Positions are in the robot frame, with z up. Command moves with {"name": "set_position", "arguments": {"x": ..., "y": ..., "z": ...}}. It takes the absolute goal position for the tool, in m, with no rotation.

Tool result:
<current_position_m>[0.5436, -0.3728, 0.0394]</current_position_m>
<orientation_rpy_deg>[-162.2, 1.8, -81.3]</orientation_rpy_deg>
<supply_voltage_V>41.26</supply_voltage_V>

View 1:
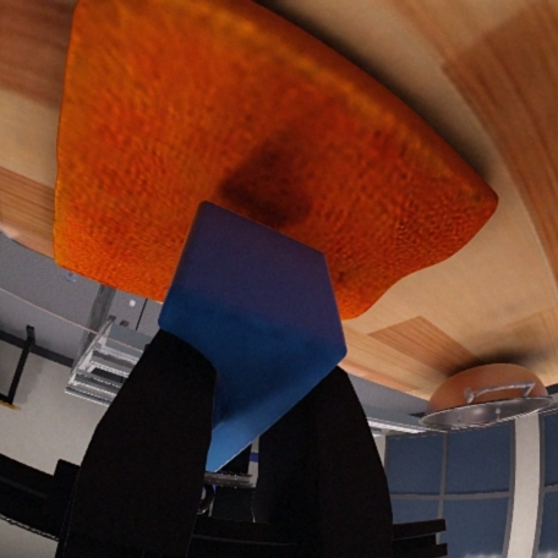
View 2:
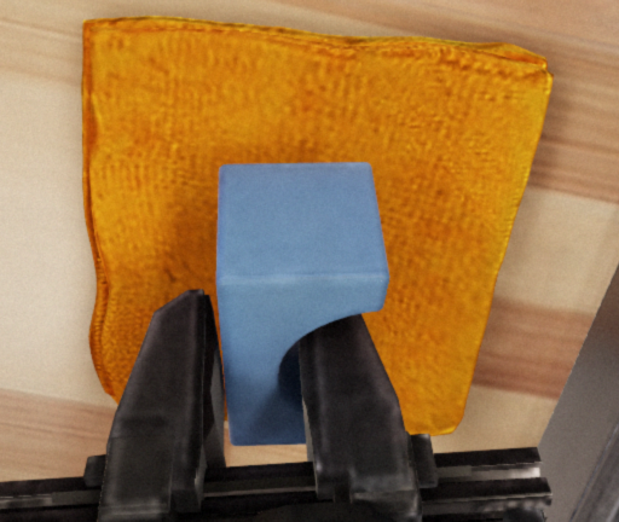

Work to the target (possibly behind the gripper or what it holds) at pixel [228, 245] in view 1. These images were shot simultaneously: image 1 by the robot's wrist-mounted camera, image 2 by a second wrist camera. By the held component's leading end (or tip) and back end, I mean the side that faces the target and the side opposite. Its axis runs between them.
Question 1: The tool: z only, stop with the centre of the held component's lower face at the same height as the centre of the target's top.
{"name": "set_position", "arguments": {"x": 0.5436, "y": -0.3728, "z": 0.0224}}

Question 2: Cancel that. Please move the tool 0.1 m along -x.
{"name": "set_position", "arguments": {"x": 0.4436, "y": -0.3728, "z": 0.0394}}
